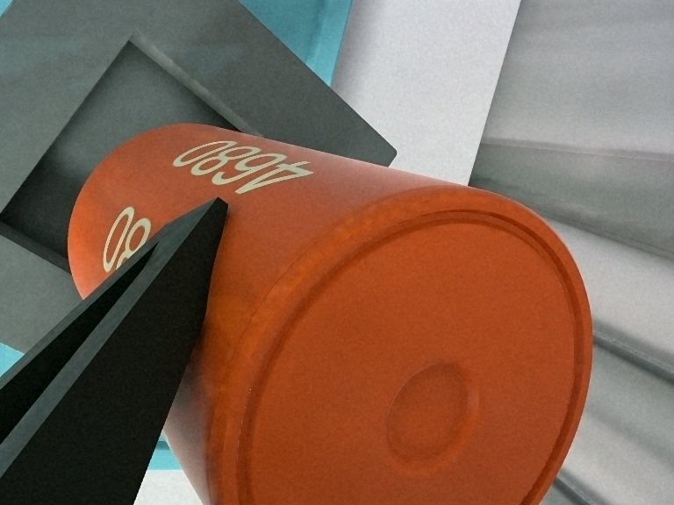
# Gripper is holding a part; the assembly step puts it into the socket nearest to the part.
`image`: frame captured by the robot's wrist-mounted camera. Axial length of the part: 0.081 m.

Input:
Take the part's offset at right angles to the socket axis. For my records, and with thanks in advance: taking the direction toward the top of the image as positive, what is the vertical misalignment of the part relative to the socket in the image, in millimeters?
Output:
-5.7 mm
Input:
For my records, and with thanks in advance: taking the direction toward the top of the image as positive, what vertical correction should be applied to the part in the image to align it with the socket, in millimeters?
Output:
+5.7 mm
